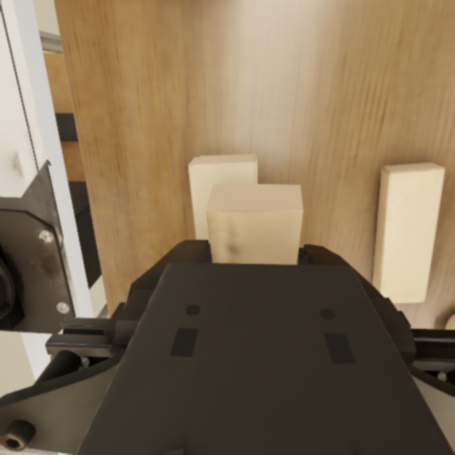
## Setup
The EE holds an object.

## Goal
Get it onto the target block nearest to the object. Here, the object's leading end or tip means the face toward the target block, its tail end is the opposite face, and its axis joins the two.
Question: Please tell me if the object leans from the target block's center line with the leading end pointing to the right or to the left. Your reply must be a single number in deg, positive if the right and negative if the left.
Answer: -1.6
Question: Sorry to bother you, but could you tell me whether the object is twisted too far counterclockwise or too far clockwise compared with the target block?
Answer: Clockwise
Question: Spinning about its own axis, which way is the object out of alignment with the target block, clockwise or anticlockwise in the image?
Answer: It's out clockwise.
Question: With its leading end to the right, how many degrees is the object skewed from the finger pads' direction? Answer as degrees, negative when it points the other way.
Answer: +0.5
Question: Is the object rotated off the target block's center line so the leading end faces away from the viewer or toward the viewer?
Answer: Toward
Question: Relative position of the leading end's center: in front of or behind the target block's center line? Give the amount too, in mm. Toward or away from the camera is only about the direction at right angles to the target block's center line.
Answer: 5 mm in front
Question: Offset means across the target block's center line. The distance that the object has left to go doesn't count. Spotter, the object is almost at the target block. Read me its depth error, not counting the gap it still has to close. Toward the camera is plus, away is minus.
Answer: +5 mm
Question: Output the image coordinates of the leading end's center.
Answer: [254, 252]
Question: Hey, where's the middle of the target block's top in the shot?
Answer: [225, 226]
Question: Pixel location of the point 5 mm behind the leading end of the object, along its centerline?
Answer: [254, 261]
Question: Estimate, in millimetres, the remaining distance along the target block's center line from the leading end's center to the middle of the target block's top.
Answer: 32 mm
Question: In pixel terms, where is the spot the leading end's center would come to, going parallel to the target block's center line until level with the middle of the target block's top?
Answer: [254, 220]
